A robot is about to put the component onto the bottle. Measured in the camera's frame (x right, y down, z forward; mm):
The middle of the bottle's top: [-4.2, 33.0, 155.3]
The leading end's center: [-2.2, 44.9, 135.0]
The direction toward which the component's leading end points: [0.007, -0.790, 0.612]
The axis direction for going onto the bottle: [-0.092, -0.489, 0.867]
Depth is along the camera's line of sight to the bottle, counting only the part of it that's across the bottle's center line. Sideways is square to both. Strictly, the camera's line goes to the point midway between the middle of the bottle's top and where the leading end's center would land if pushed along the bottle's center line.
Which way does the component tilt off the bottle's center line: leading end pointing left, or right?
right

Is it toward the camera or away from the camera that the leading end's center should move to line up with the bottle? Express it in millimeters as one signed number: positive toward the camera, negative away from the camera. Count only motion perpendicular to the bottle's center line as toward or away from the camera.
0.5

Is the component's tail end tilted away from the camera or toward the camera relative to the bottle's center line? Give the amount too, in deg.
away, 22.6°
